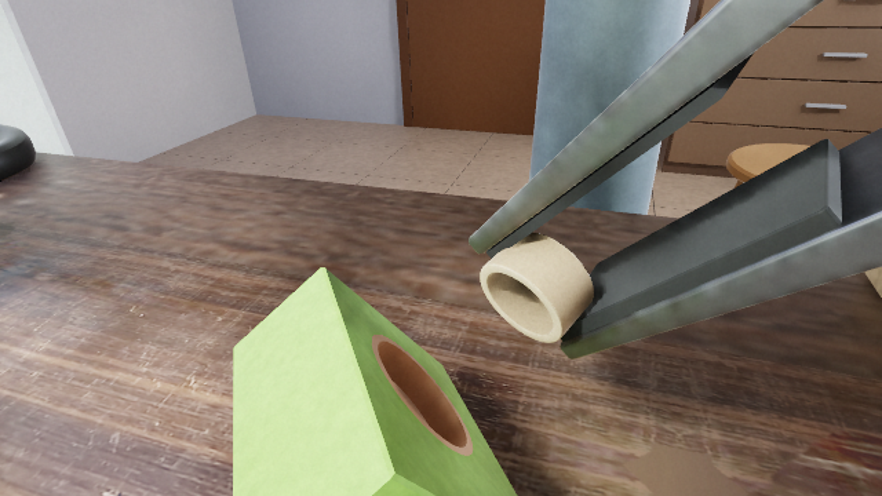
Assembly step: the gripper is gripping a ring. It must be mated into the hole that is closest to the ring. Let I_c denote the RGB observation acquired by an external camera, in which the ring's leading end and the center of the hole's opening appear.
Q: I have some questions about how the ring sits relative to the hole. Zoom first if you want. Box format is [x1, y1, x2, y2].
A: [340, 220, 610, 490]
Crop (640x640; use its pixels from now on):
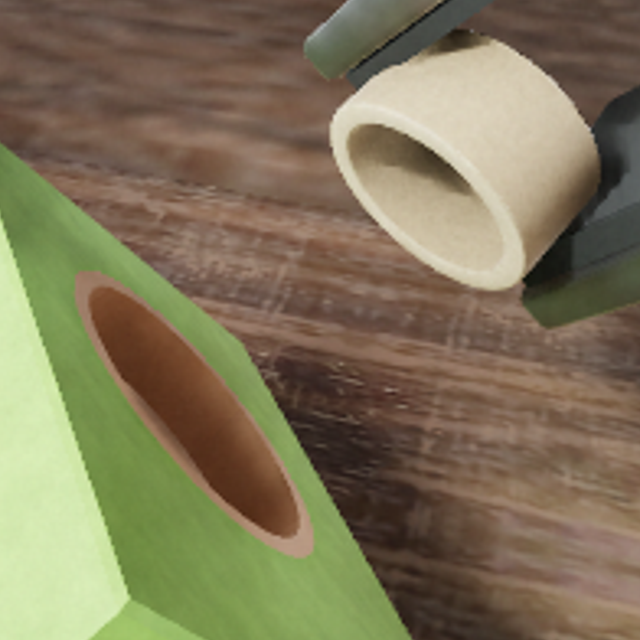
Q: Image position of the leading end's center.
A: (421, 200)
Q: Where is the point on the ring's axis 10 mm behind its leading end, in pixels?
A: (491, 125)
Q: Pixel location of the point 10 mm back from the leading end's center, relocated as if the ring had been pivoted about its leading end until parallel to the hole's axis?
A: (509, 120)
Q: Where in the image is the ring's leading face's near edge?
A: (461, 158)
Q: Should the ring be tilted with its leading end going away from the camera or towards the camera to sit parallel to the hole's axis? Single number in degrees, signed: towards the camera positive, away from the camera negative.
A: -25
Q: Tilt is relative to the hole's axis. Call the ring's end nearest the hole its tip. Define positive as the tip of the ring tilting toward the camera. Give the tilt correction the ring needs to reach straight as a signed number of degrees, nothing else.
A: -25
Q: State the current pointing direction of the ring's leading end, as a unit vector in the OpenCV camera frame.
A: [-0.68, 0.61, -0.40]
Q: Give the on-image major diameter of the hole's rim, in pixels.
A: 319 px
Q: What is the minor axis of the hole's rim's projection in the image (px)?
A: 78 px
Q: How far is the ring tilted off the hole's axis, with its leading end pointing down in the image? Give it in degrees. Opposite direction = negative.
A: 4
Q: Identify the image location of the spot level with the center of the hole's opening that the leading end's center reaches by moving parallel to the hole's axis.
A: (198, 401)
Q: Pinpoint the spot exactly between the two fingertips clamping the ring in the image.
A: (494, 102)
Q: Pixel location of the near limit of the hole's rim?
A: (162, 434)
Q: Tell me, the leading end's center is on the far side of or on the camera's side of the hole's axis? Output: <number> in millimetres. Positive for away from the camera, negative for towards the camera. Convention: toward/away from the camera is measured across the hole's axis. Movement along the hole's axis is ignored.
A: 2
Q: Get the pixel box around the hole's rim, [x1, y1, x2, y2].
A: [88, 285, 299, 537]
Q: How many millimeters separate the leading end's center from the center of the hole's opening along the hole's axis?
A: 25 mm
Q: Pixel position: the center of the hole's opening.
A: (195, 405)
